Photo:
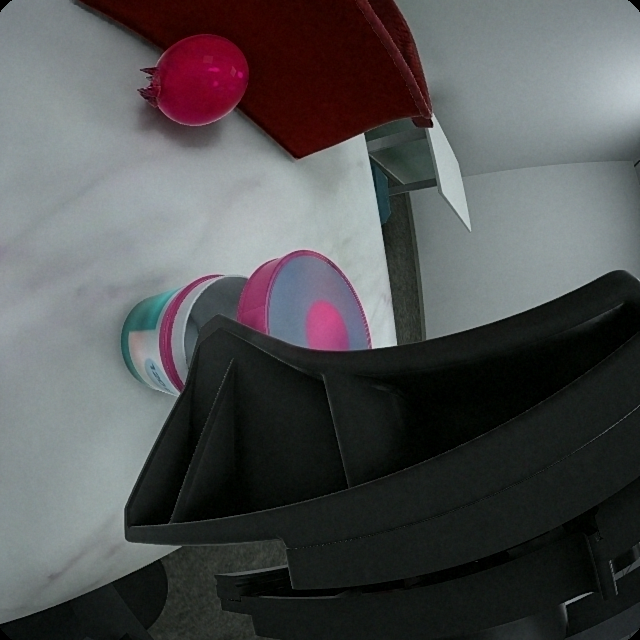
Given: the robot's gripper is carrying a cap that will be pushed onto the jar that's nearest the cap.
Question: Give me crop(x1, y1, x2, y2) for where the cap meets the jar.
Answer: crop(160, 220, 470, 530)
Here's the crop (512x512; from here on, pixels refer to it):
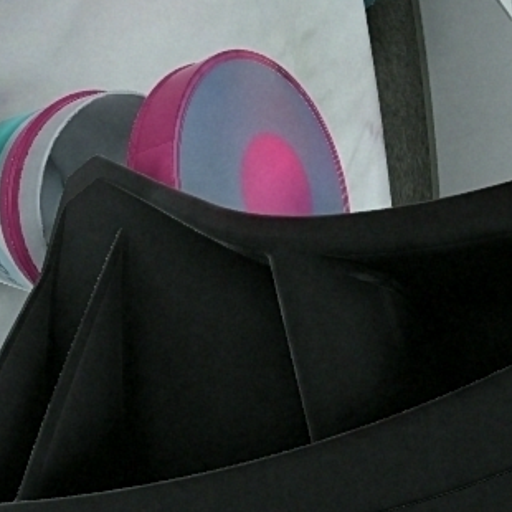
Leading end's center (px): [240, 201]
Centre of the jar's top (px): [135, 202]
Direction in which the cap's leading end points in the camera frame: [-0.80, 0.22, 0.56]
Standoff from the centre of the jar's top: 39.5 mm
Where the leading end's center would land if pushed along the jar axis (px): [137, 202]
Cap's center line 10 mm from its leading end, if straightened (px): [273, 200]
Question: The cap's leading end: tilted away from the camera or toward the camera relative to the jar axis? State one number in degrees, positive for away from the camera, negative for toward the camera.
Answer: +1
